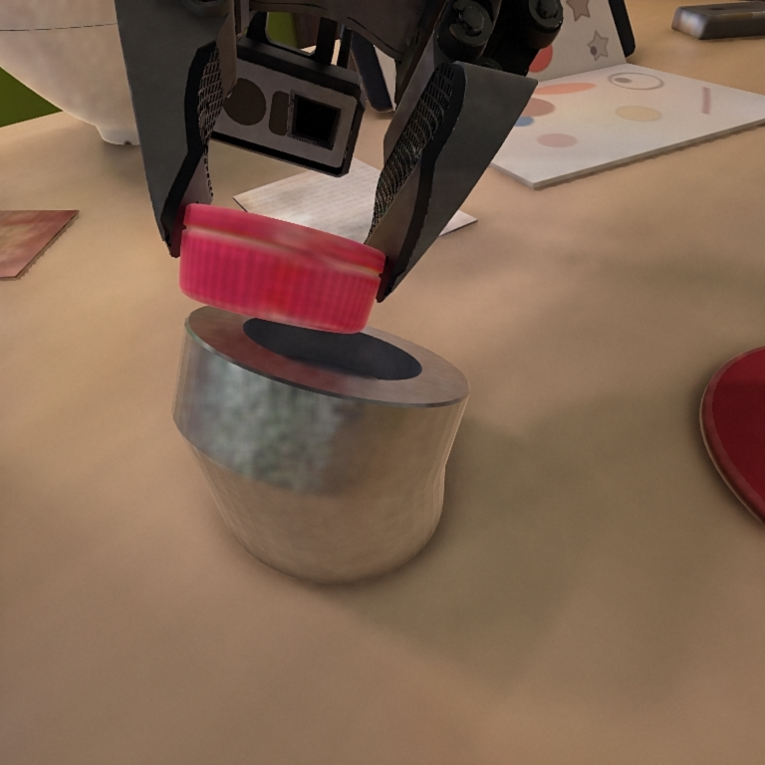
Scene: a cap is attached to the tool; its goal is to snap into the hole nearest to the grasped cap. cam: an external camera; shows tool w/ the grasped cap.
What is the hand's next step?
Swing the cap's rear end 8° nearer to the camera, pivoting on its leading end. Move the cap 1.45 cm to the right and 0.46 cm further from the camera. Then push it straight in.
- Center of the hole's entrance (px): (335, 344)
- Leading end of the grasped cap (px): (274, 314)
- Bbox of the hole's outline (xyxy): [242, 316, 422, 380]
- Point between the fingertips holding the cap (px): (279, 289)
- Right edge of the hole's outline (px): (421, 365)
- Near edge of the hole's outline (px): (335, 372)
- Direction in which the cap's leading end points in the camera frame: [-0.23, 0.96, 0.16]
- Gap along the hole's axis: 0.48 cm
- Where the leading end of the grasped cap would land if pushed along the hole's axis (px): (270, 334)
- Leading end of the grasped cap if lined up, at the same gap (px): (340, 325)
